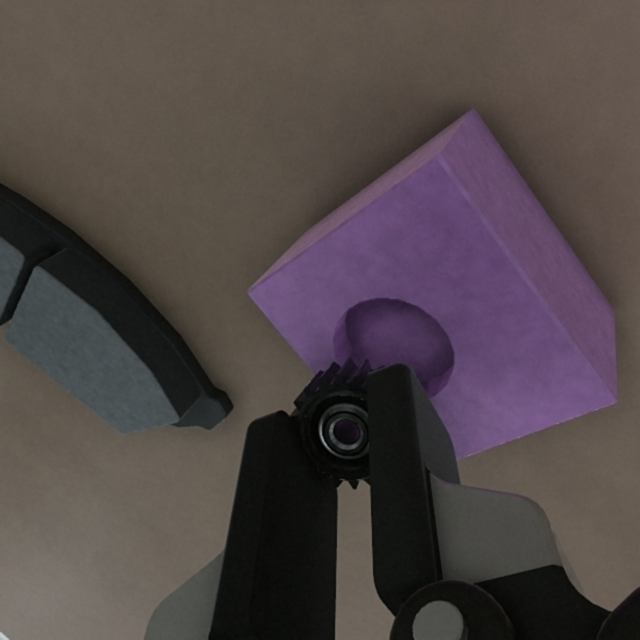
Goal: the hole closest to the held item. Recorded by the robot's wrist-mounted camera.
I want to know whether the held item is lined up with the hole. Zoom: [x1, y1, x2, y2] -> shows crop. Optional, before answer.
[290, 230, 560, 500]
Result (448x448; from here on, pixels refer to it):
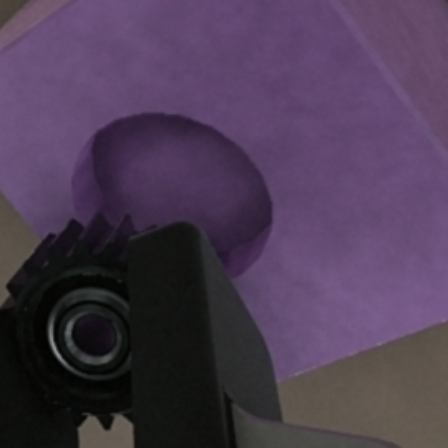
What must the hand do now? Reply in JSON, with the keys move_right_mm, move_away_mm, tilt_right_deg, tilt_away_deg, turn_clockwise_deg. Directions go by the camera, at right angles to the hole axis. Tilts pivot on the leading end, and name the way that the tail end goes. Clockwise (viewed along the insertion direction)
{"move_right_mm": 0.7, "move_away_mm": -10.9, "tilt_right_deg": 0, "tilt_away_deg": 19, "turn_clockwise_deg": 0}
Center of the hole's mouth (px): (168, 204)
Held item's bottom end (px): (113, 298)
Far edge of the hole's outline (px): (132, 274)
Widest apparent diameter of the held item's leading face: 185 px
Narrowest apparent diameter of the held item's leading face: 169 px
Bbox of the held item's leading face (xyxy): [24, 210, 205, 383]
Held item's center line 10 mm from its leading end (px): (94, 334)
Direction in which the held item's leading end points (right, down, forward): [0.24, -0.21, 0.95]
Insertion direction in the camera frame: [0.36, -0.49, 0.80]
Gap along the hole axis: 5.2 mm
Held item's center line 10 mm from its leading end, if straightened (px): (82, 358)
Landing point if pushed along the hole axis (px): (127, 271)
